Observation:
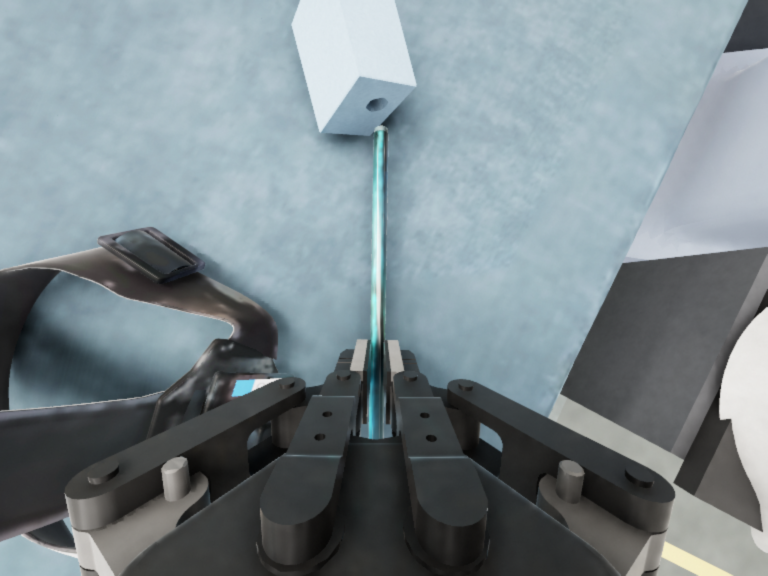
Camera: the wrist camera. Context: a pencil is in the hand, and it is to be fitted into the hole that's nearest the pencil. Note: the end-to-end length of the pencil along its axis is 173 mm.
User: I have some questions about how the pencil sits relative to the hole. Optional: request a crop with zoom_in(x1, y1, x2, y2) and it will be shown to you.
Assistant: zoom_in(330, 60, 450, 180)
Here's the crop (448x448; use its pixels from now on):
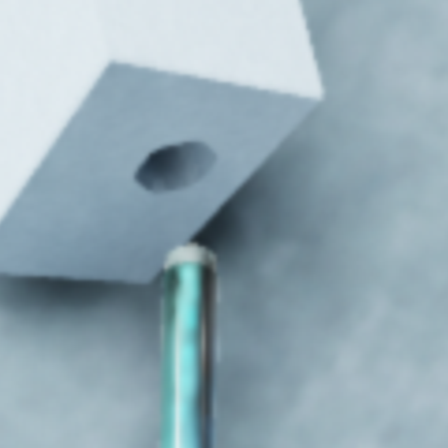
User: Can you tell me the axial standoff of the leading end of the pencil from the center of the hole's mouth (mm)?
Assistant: 8.5 mm
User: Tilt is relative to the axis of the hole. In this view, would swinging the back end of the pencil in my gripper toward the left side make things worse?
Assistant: Yes
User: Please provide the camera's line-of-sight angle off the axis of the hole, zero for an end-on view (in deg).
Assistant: 61°
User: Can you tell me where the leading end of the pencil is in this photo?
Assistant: (190,254)
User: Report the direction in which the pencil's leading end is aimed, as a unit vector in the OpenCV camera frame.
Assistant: [0.02, -1.00, 0.01]
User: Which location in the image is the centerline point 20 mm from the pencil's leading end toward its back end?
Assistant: (188,403)
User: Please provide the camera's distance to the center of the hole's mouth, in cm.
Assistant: 17.7 cm
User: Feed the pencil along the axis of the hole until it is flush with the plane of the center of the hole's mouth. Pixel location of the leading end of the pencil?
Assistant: (174,192)
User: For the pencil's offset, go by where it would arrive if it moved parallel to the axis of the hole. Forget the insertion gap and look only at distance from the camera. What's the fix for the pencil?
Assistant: Move it toward the camera.
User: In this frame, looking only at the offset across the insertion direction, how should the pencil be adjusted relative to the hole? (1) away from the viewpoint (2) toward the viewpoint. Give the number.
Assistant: 2
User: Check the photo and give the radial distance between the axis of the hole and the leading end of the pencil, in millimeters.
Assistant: 5.7 mm
